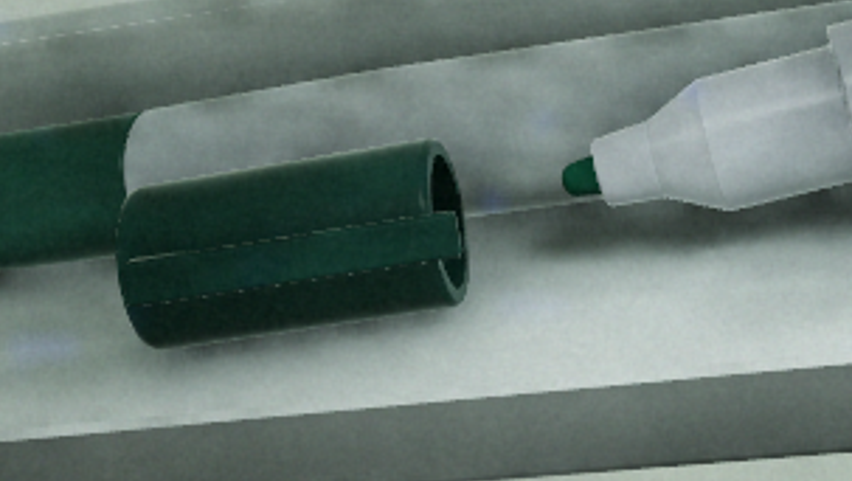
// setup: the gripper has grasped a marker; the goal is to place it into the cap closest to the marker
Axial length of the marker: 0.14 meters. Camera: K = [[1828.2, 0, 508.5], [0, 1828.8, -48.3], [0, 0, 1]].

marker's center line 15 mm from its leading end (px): (703, 147)
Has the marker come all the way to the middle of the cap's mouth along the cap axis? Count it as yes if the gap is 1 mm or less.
no
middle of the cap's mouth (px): (448, 221)
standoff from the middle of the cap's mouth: 12.2 mm
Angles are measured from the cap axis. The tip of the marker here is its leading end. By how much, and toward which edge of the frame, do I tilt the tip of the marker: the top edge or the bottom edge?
5° toward the top edge
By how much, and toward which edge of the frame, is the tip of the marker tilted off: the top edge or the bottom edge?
5° toward the bottom edge
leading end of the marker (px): (563, 182)
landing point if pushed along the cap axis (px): (448, 201)
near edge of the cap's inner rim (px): (434, 223)
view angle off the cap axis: 78°
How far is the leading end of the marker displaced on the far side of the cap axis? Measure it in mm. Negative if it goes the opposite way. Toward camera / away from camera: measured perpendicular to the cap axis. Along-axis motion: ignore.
1.3
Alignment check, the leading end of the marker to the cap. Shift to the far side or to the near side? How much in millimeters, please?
1.3 mm to the near side
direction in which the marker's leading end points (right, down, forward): [-0.95, 0.26, 0.15]
